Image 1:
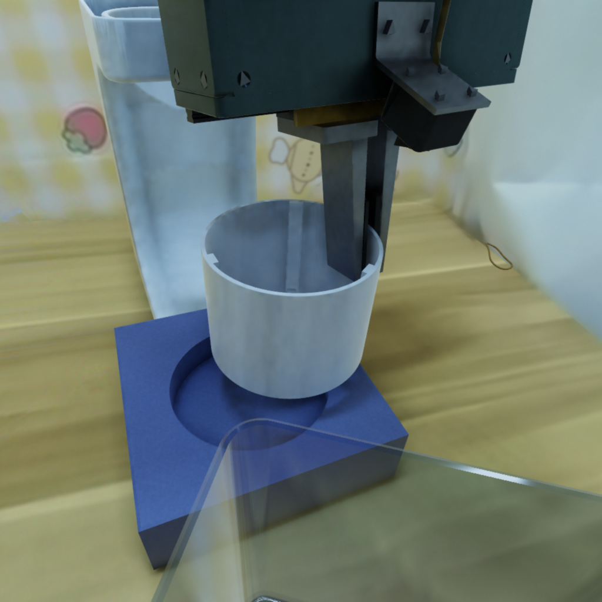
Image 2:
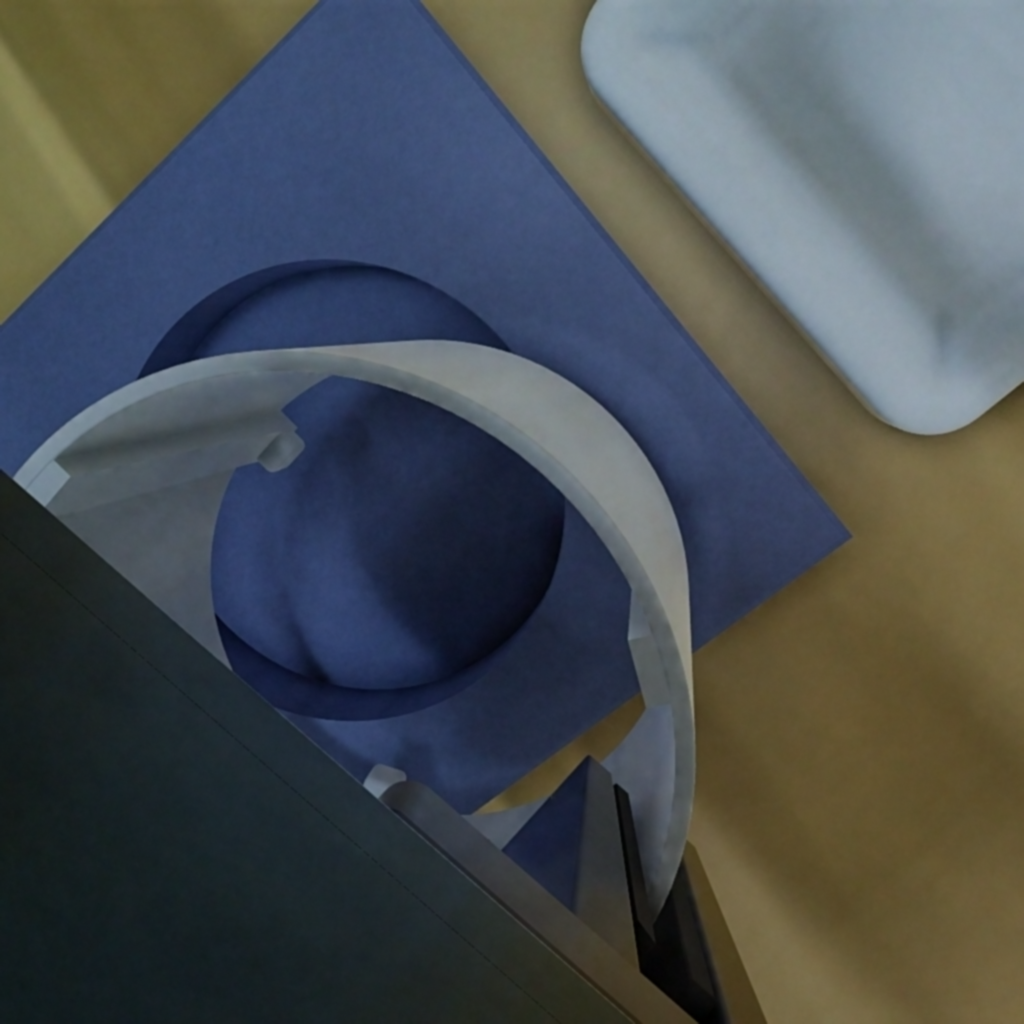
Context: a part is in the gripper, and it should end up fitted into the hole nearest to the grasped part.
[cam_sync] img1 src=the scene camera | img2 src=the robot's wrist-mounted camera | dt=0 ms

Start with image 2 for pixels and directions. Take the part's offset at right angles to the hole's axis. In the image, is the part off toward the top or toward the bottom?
Bottom
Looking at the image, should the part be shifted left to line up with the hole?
Yes
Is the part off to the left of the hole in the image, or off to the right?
It's off to the right.
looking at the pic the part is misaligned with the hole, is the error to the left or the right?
to the right
